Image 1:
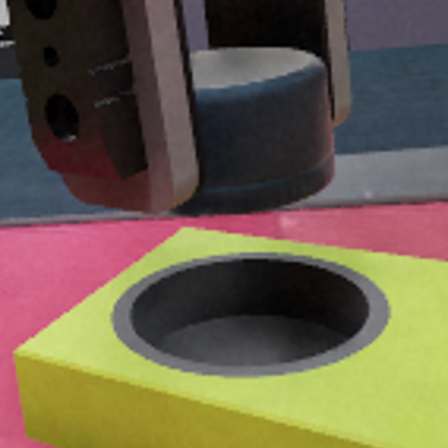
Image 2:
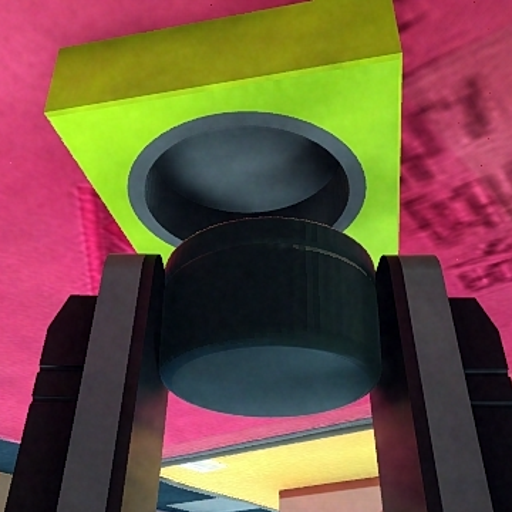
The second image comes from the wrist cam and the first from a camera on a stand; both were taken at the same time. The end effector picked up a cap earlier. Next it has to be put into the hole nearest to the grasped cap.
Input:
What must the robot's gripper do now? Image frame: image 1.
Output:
Move the cap 1 mm to the right and 6 mm toward the viewer. Then slide it straight in.

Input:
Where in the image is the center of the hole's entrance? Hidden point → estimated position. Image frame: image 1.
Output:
[246, 306]

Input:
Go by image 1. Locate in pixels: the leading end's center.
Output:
[227, 179]

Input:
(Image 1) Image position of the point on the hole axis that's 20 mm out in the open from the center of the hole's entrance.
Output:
[236, 181]

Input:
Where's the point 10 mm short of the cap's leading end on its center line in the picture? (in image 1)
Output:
[221, 116]

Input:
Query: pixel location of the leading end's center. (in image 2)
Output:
[268, 277]

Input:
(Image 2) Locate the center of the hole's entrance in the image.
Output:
[246, 199]

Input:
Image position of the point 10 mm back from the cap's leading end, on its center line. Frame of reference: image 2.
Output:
[269, 336]

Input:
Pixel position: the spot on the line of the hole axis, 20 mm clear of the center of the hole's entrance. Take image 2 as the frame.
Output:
[246, 300]

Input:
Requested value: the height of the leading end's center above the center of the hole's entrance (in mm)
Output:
19

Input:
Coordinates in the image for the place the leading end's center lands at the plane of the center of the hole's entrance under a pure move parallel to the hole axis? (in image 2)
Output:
[267, 182]

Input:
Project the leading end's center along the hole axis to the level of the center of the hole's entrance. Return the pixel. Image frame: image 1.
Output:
[236, 290]
